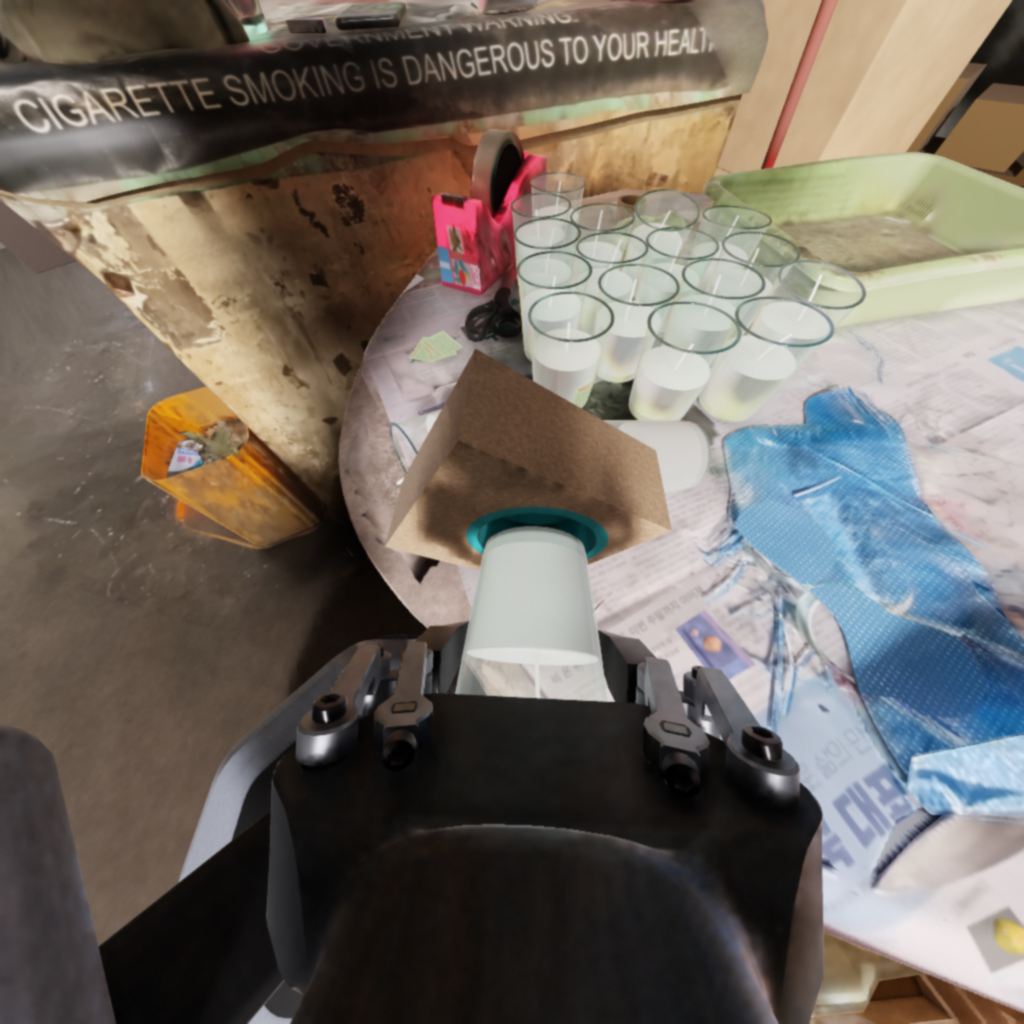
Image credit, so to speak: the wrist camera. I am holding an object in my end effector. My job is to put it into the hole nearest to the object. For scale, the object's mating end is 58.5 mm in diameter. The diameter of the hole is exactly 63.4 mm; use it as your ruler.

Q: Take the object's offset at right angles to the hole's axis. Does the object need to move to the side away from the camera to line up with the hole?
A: No

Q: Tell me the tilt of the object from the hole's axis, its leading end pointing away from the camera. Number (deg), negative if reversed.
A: 0

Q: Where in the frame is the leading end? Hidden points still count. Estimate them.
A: (534, 547)

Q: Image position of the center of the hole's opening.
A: (536, 542)

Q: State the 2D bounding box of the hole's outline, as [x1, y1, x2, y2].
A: [477, 513, 596, 563]

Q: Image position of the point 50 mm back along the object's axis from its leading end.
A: (531, 645)

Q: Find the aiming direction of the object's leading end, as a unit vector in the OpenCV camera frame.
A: [0.06, -0.86, 0.50]

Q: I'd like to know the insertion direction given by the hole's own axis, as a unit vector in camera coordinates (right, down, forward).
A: [0.06, -0.87, 0.49]

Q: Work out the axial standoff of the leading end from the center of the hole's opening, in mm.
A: 1.8 mm

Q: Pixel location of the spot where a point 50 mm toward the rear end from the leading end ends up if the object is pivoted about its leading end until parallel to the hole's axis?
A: (531, 645)

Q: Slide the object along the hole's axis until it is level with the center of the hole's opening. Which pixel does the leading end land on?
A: (534, 544)

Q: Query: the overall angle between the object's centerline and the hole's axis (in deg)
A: 0°
